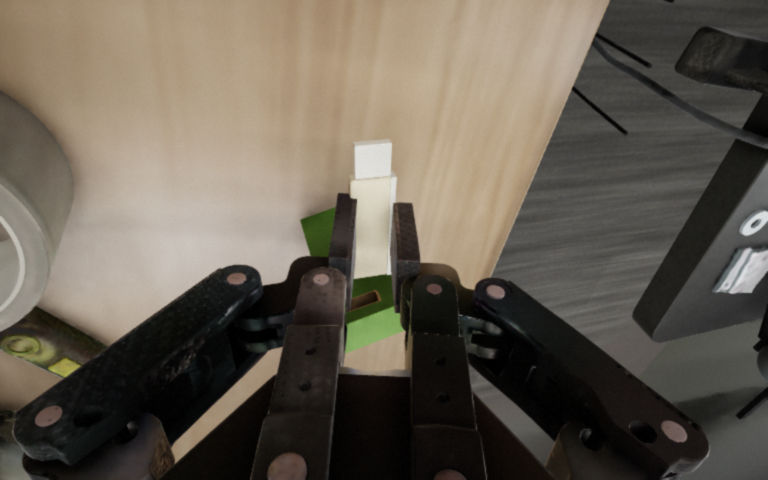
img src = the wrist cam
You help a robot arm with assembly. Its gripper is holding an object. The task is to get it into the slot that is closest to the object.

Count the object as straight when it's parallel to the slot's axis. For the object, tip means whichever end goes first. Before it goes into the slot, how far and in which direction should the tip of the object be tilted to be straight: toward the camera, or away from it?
2° away from the camera
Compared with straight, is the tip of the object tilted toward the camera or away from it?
The tip is tilted 2° toward the camera.
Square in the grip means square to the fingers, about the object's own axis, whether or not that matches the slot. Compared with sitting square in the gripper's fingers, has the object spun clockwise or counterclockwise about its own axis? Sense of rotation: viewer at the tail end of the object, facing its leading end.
Counterclockwise
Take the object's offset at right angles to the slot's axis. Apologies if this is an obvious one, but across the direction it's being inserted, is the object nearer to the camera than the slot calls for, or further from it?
nearer
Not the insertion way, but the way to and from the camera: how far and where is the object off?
4.1 mm too close to the camera
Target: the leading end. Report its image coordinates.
(370, 273)
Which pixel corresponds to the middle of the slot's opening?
(358, 302)
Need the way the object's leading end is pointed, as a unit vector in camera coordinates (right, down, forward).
[-0.02, 0.78, 0.62]
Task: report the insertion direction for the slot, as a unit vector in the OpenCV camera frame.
[0.19, 0.71, 0.68]
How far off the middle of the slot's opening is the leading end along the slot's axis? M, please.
0.0184 m
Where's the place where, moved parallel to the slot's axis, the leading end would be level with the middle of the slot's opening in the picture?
(380, 302)
